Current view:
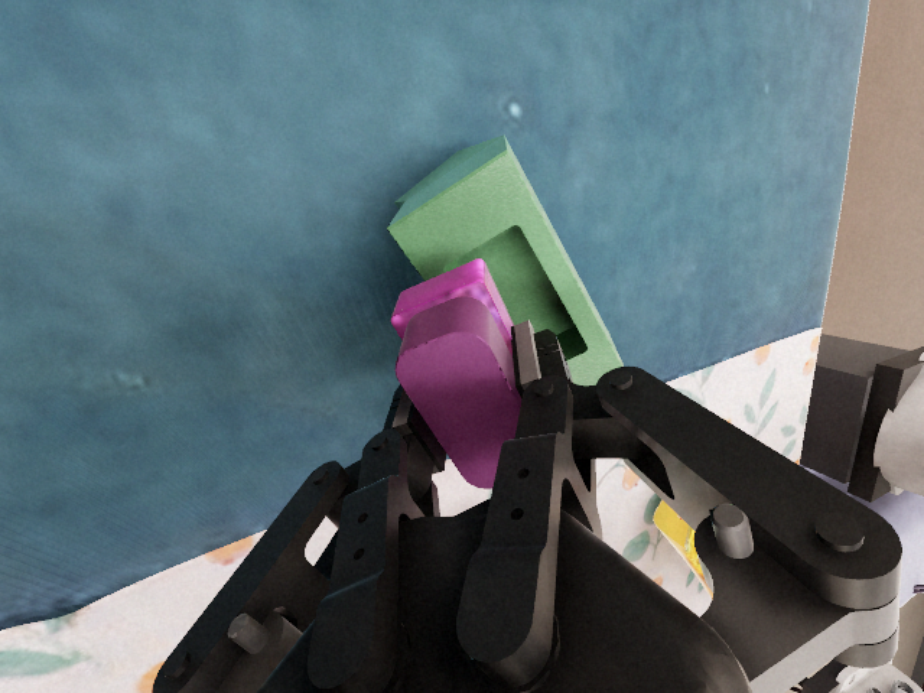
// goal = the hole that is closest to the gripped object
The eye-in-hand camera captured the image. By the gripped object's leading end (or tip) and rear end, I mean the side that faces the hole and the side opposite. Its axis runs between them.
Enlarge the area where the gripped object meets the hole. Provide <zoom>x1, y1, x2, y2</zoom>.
<zoom>300, 140, 670, 510</zoom>
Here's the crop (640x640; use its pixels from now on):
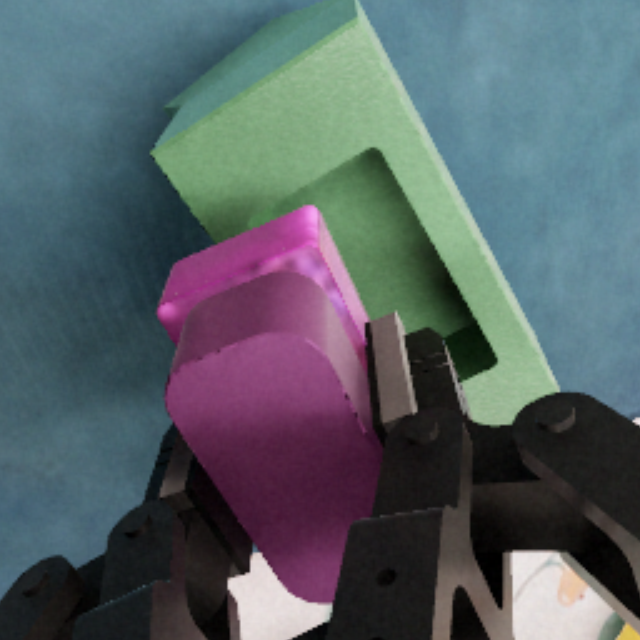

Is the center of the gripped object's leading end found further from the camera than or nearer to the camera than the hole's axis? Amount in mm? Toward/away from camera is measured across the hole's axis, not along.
Further, 1.1 mm

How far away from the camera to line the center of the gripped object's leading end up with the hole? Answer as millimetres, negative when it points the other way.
-1.1

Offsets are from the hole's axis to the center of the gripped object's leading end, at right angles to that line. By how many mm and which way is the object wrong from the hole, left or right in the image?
17.0 mm left

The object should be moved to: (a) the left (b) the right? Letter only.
b

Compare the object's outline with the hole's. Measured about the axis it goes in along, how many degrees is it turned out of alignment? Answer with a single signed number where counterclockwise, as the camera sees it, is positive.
-7 degrees

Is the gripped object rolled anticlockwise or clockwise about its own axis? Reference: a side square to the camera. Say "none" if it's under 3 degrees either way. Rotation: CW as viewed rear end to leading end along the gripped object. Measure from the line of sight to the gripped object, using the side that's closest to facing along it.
Anticlockwise
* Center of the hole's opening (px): (378, 295)
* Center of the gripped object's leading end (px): (306, 359)
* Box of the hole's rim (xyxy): [244, 143, 501, 418]
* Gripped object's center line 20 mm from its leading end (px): (304, 413)
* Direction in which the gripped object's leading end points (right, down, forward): [0.04, -0.53, 0.85]
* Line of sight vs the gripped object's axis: 32 degrees
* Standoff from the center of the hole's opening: 26.7 mm
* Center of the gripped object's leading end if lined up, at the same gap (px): (385, 352)
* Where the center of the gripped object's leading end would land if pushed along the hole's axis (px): (309, 302)
